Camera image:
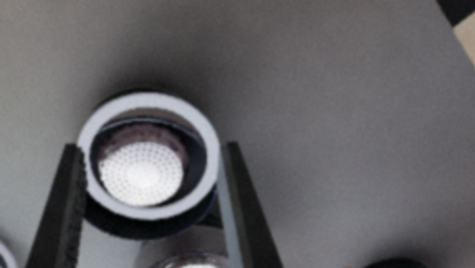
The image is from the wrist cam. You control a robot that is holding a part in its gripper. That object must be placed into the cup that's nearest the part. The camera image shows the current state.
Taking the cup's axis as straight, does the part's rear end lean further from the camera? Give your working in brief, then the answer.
Leading end at [148, 159]
10 mm back along its center line: [148, 172]
If it were straight, that would be at [148, 173]
The difference has a component of 1.4 px nearer to the camera
At about 2.08 px/mm, that's 1.4 / 2.08 = 0.7 mm
Its rear end leans asin(0.7 / 10) = 4° that way, so its leading end points further from the camera
Answer: No

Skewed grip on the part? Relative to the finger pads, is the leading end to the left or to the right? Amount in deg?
Can't tell exactly from this view: somewhere between 56° left and 23° right. I'd look again from closer, or from another side.

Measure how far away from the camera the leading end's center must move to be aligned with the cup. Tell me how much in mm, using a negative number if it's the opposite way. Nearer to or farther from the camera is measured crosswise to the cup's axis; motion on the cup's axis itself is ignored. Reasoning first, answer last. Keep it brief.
Leading end at [148, 159], cup at [143, 184]
Gap along the axis ≈ 4.9 mm
Pushed straight in, it lands at [148, 152]
Its miss has a component of 31.9 px nearer to the camera
Scale that way ≈ 1.91 px/mm
Offset = 31.9 / 1.91 = 16.7 mm
Answer: 16.7
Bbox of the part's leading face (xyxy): [76, 92, 219, 216]
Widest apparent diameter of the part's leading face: 144 px
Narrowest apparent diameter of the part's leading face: 124 px
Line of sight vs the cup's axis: 37°
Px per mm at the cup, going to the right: 2.3
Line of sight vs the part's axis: 30°
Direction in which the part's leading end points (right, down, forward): [-0.02, -0.50, 0.87]
